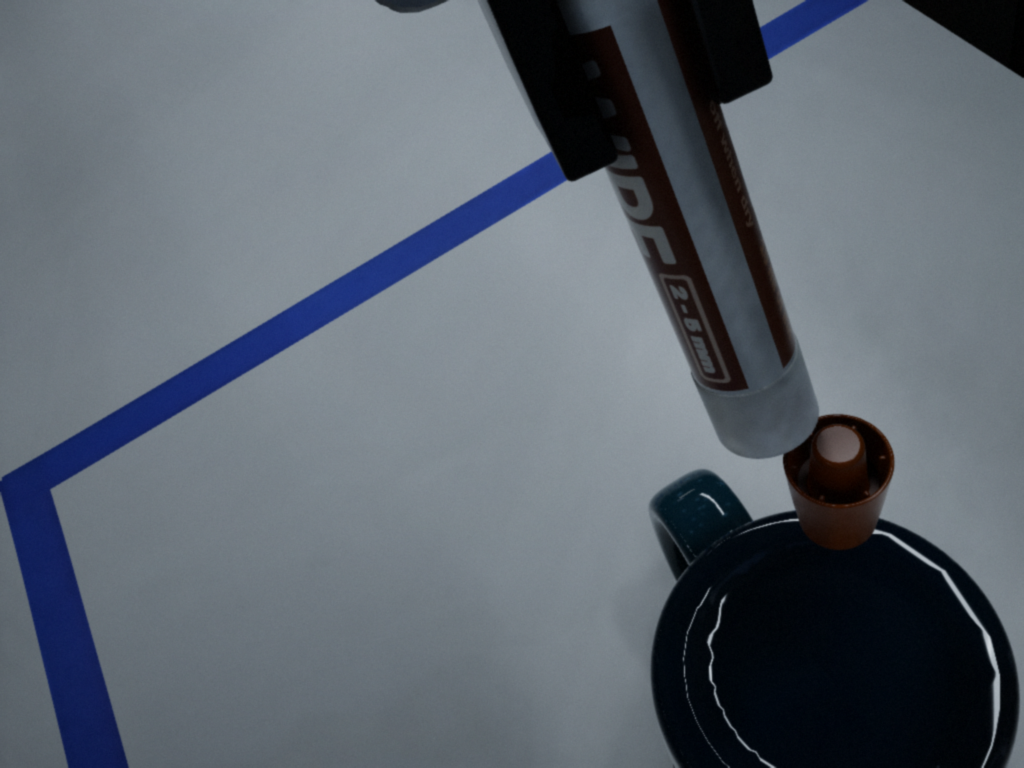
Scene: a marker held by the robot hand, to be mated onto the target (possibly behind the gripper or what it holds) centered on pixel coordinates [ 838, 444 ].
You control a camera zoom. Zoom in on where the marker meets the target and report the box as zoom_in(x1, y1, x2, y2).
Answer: zoom_in(580, 220, 910, 550)
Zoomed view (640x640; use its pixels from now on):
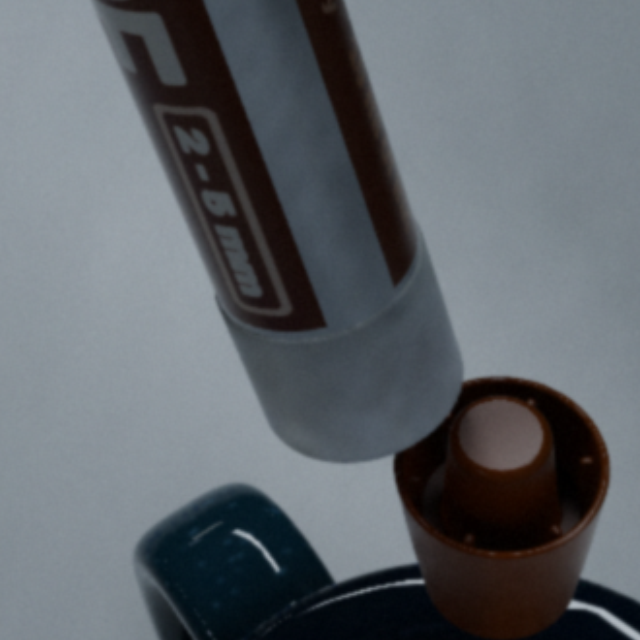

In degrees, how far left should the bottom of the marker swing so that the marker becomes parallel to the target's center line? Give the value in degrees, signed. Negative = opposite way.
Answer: +10.3

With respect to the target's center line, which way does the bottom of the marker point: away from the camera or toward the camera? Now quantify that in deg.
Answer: Toward, 11.3°

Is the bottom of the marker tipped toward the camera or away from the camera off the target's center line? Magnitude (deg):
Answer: Toward, 11.3°

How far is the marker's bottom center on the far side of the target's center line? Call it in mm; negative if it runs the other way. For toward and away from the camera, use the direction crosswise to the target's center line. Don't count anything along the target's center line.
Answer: +3.3

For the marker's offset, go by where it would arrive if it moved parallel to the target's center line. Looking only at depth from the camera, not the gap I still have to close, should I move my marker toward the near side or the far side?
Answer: Toward the near side.
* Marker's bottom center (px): (362, 386)
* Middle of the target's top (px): (500, 434)
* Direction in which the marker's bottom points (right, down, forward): [0.40, 0.67, 0.63]
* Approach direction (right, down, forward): [0.25, 0.53, 0.81]
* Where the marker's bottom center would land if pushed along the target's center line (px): (364, 407)
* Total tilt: 15.3°
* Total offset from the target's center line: 12.0 mm
